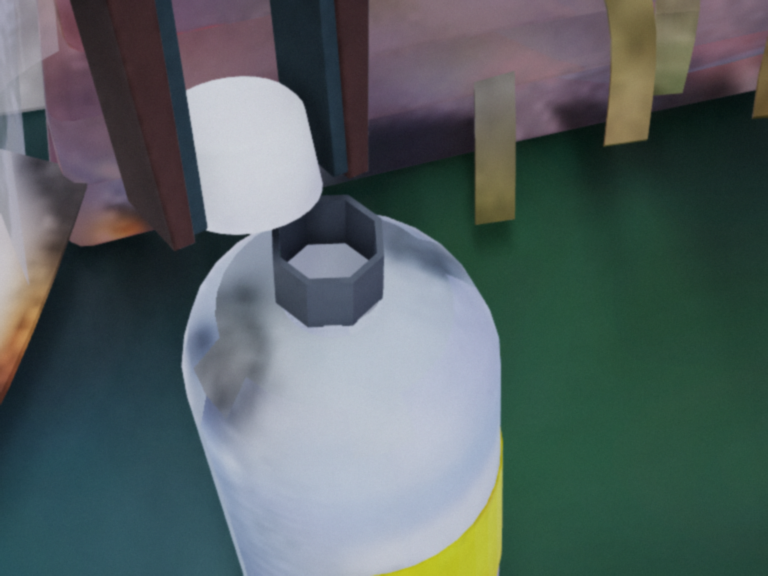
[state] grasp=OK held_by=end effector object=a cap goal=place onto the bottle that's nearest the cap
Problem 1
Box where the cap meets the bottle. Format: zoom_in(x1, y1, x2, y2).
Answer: zoom_in(0, 0, 400, 400)
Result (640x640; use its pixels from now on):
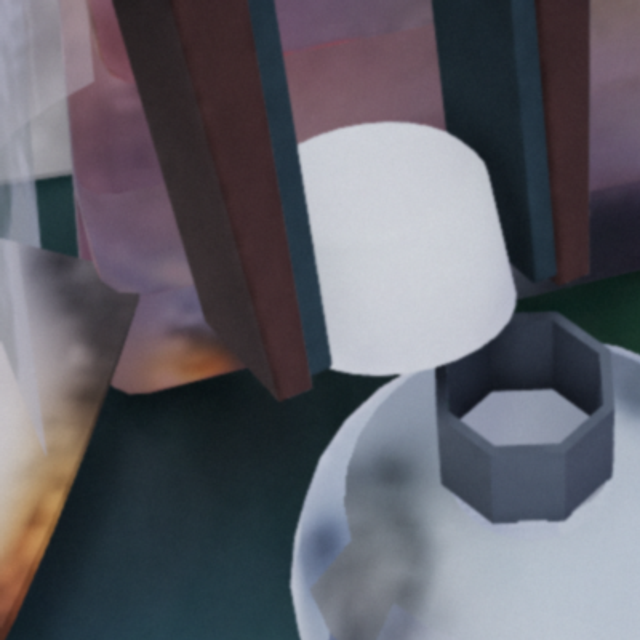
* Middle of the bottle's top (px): [524, 380]
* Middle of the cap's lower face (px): [401, 309]
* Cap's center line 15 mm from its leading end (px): [382, 203]
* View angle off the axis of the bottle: 37°
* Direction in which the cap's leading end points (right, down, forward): [0.09, 0.80, 0.60]
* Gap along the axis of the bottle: 8.3 mm
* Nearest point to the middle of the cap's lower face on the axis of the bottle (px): [524, 339]
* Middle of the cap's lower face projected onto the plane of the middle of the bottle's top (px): [405, 351]
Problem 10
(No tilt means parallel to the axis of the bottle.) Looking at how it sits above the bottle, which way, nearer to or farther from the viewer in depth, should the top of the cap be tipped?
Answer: Toward the viewer
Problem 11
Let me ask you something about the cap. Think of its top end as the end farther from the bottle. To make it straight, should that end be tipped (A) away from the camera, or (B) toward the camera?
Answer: B
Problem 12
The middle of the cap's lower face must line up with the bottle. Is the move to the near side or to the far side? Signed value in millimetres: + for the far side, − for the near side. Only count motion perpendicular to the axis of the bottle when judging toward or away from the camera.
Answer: -5.6
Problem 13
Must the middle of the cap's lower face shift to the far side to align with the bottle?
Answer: No
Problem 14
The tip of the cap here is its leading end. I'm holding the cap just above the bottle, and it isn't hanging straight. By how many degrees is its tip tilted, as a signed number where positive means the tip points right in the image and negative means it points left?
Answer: 5°
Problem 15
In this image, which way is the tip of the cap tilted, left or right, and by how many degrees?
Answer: Right, 5 degrees
